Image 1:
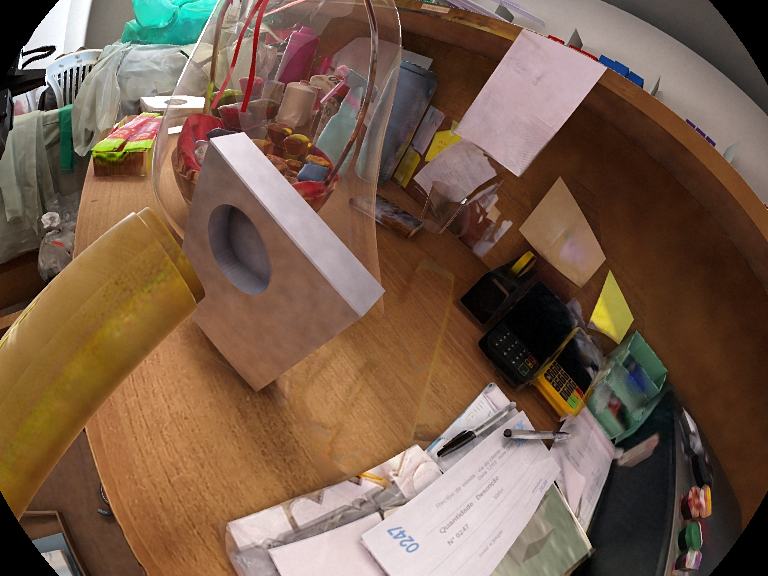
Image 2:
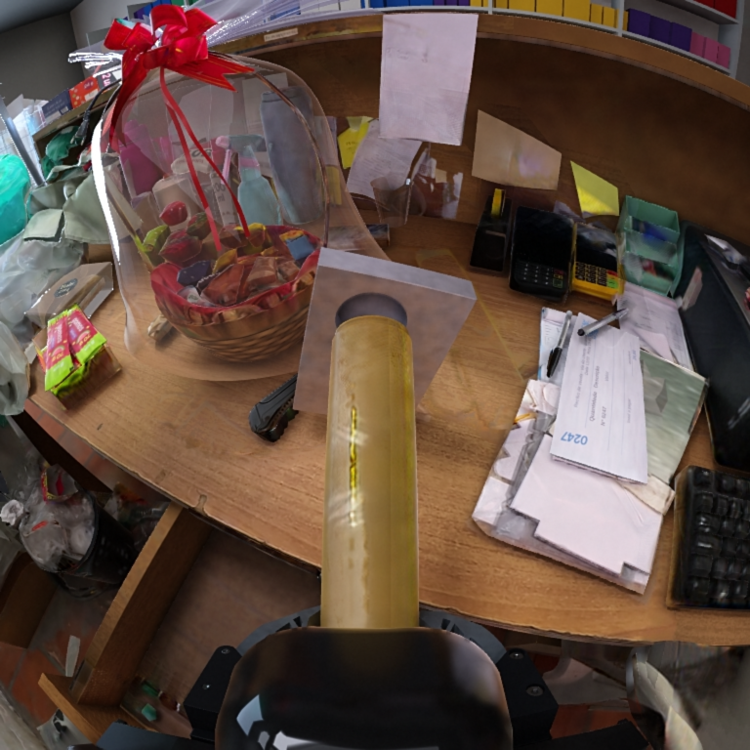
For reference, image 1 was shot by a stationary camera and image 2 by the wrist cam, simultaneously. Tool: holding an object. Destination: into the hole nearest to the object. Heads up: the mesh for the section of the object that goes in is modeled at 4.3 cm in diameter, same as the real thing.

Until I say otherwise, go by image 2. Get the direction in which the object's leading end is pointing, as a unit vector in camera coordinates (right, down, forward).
[0.01, -0.90, 0.44]

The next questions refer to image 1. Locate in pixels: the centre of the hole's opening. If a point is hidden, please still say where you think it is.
[236, 251]

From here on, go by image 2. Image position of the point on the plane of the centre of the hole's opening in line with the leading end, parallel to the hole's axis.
[372, 298]

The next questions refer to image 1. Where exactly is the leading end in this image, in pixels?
[173, 254]

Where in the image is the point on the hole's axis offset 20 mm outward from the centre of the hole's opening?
[203, 270]

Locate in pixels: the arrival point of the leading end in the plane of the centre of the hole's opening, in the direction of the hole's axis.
[241, 220]

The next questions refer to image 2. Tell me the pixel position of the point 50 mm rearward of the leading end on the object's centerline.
[371, 424]

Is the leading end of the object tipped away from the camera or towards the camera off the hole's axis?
towards

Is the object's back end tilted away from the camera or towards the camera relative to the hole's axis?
away

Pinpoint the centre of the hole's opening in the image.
[371, 321]

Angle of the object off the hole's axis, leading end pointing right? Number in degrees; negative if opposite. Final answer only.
1

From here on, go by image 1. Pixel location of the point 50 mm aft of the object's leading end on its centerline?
[75, 344]

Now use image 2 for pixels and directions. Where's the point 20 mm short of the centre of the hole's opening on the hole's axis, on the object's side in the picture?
[371, 342]

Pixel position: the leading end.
[372, 336]

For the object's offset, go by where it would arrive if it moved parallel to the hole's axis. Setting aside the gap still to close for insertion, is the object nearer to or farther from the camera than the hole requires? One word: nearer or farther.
nearer
